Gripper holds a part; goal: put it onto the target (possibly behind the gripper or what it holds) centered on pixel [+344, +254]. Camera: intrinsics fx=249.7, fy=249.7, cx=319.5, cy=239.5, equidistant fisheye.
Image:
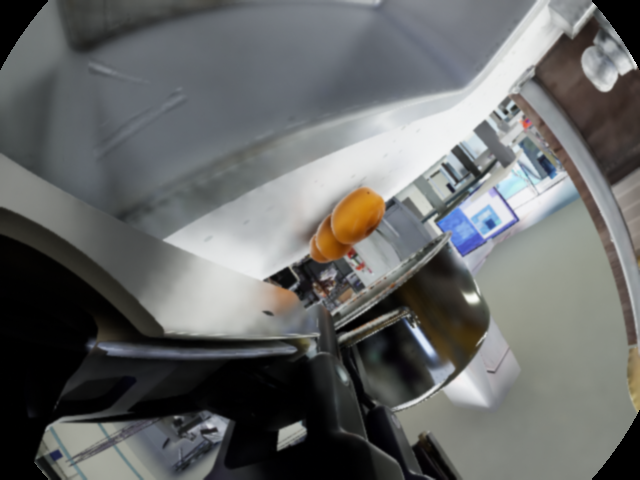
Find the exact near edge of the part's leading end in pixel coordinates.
[373, 298]

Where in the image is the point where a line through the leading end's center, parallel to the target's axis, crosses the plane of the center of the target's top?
[342, 256]

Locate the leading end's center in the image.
[368, 290]

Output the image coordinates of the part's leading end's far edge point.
[366, 287]

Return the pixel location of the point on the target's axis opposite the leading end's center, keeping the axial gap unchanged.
[371, 290]

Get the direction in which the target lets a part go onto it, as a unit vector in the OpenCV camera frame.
[-0.60, -0.78, 0.15]

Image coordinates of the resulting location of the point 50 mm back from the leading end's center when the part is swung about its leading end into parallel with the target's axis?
[410, 346]

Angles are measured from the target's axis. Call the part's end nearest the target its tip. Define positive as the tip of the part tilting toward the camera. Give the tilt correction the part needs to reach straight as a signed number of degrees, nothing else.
4

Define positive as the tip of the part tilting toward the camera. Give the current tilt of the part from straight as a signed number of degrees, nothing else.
-4

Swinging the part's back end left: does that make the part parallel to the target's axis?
no

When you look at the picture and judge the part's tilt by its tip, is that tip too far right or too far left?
The tip is too far right.

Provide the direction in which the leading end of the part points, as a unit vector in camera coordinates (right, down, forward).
[-0.57, -0.80, 0.22]

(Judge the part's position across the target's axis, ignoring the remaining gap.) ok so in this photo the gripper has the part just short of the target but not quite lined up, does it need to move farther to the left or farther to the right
farther to the right

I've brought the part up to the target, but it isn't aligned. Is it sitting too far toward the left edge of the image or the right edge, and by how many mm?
The left edge, 1.6 mm
